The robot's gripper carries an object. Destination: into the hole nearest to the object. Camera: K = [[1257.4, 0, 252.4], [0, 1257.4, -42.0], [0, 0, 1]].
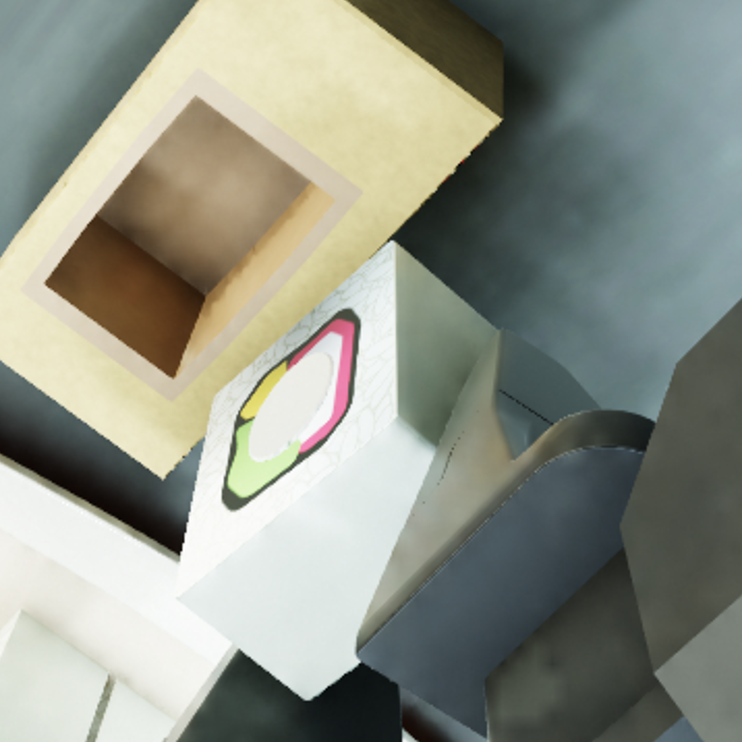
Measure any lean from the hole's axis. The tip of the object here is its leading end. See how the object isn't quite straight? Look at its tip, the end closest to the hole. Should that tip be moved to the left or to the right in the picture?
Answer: Right
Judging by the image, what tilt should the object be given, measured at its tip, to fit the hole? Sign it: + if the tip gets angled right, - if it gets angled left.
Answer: 4.7°
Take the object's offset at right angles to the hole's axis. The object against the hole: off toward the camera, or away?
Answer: away
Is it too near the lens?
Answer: No
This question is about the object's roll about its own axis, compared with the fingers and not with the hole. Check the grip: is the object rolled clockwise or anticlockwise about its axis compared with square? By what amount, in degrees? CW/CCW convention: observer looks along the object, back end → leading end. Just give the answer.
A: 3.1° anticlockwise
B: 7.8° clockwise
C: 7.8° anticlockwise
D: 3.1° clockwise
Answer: B
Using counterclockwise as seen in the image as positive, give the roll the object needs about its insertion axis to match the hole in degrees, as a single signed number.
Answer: 6.0
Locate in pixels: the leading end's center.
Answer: (356, 365)
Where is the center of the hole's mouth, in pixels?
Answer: (184, 243)
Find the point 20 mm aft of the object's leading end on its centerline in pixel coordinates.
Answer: (352, 463)
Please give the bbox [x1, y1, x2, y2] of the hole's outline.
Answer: [40, 92, 338, 381]
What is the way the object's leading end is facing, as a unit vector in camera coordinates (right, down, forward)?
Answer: [0.10, -0.32, 0.94]
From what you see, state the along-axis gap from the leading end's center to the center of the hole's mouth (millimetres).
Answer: 3.5
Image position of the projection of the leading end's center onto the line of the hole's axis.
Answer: (178, 256)
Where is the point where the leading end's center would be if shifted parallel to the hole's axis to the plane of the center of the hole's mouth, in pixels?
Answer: (358, 350)
